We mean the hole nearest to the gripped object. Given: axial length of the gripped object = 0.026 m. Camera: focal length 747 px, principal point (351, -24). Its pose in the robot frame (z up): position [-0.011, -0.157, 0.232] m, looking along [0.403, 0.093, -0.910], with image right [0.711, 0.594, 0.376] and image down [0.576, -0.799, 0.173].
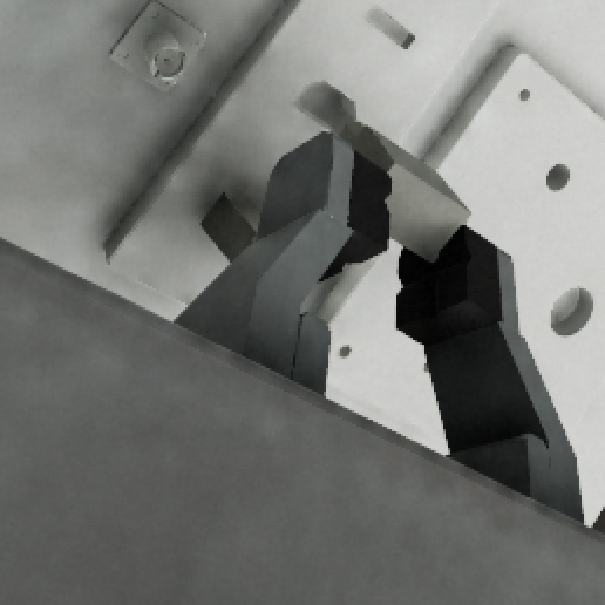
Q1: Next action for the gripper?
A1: Tilt the gripped object's back end 4° right and 4° up in the image, pivoting on its leading end. Shift the gripped object 4.4 mm right and 3.8 mm down in the image. Then push it straight in.
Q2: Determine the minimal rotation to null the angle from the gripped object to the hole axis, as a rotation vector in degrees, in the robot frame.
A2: [-6, 1, 0]
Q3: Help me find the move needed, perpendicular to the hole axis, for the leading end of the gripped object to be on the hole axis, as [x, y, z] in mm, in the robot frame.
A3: [5.9, -0.1, 0.0]
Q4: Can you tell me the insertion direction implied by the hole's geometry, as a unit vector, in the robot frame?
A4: [0.00, 0.00, -1.00]
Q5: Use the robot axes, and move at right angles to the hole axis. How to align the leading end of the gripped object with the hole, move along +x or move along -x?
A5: +x
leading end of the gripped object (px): (368, 149)
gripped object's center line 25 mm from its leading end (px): (412, 211)
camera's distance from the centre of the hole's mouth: 20.2 cm
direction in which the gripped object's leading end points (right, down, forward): [-0.31, -0.25, 0.92]
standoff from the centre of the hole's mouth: 36.8 mm
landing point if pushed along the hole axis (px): (312, 95)
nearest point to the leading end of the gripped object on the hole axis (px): (386, 162)
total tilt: 6°
